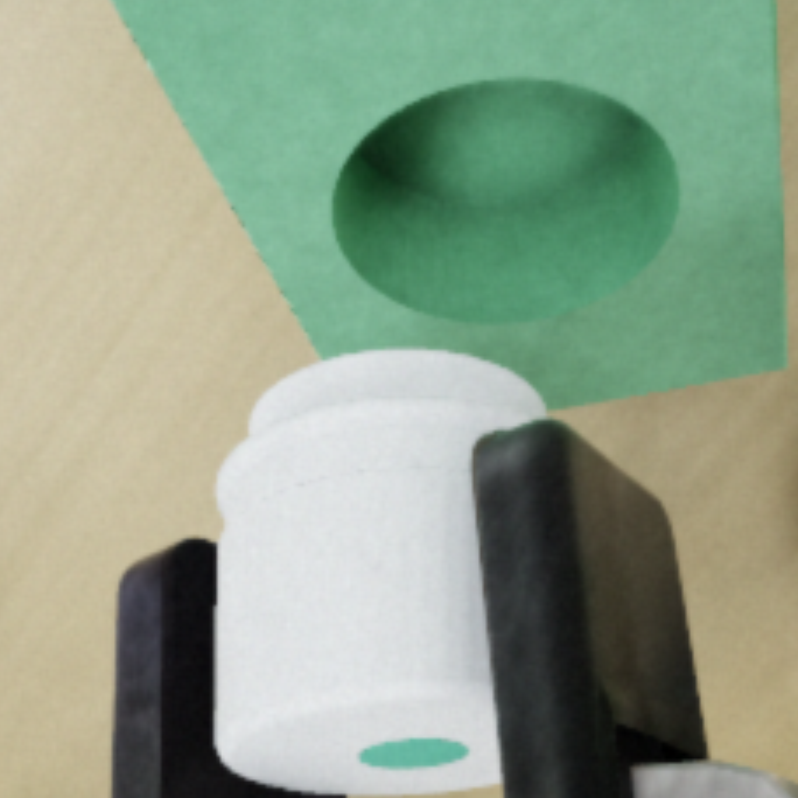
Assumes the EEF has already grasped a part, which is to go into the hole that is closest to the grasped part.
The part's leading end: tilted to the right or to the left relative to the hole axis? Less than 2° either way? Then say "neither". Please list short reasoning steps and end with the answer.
Leading end at (400, 427)
20 mm back along its center line: (409, 646)
If it were straight, that would be at (407, 639)
The difference has a component of 0.0 px to the right
At about 12.65 px/mm, that's 0.0 / 12.65 = 0.0 mm
Its tail end leans asin(0.0 / 20) = 0° that way
Answer: neither
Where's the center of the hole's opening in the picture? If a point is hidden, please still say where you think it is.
(506, 215)
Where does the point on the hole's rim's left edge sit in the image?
(332, 226)
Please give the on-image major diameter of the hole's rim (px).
350 px
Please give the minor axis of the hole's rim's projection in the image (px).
242 px
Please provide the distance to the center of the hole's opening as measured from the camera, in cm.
12.6 cm
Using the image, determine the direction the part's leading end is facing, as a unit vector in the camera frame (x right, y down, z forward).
[-0.08, -0.90, 0.44]
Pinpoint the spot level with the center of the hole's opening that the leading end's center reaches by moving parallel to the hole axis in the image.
(392, 218)
